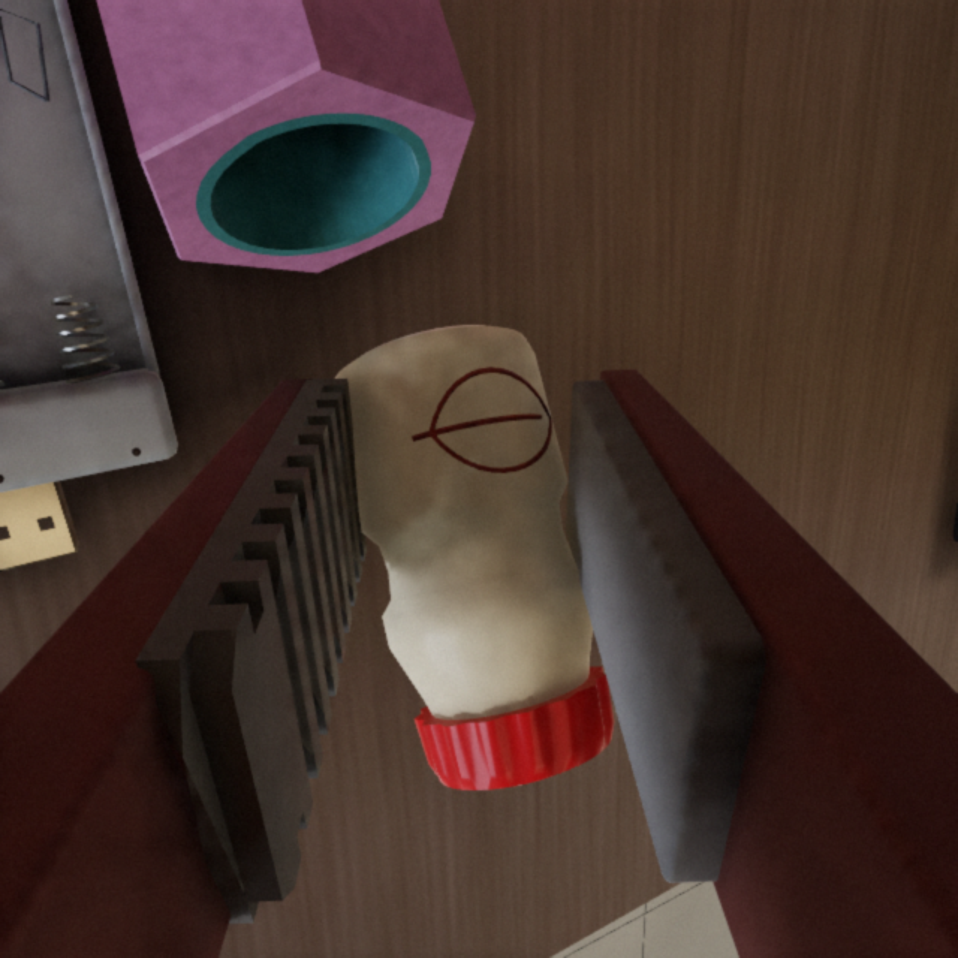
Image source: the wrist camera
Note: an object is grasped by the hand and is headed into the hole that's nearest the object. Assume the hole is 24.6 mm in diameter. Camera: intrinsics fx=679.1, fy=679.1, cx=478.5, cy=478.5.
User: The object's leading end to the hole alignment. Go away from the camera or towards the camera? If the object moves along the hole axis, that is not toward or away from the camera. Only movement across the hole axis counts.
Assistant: away
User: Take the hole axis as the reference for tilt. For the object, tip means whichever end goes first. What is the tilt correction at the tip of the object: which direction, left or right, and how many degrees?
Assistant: Left, 3°
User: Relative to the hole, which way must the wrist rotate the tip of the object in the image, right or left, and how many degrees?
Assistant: Left, 3 degrees
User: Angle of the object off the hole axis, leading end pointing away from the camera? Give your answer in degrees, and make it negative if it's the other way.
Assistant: 0
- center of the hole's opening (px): (319, 195)
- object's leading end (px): (429, 357)
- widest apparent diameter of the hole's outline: 212 px
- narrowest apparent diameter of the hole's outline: 120 px
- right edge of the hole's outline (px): (420, 168)
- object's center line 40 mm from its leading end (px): (515, 712)
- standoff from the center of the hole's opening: 22.5 mm
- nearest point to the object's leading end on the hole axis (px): (372, 375)
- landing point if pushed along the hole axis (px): (374, 177)
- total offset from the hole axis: 6.8 mm
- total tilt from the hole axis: 3°
